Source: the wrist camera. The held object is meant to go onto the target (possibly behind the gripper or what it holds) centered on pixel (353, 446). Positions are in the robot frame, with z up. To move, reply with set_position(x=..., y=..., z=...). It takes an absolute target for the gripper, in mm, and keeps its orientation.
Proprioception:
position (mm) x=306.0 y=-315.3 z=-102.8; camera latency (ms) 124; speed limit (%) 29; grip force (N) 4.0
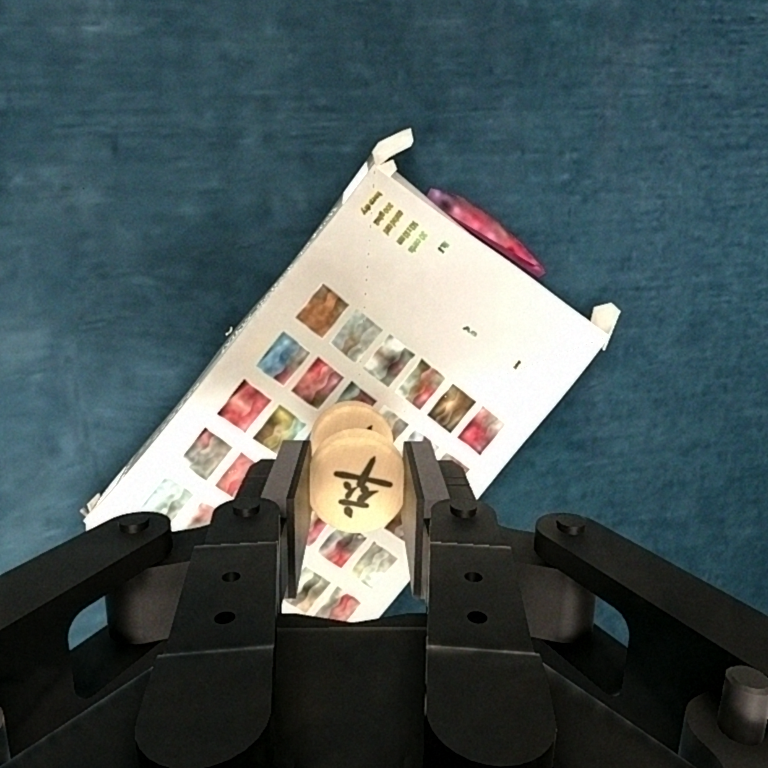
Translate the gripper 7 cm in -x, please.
set_position(x=236.0, y=-315.3, z=-102.8)
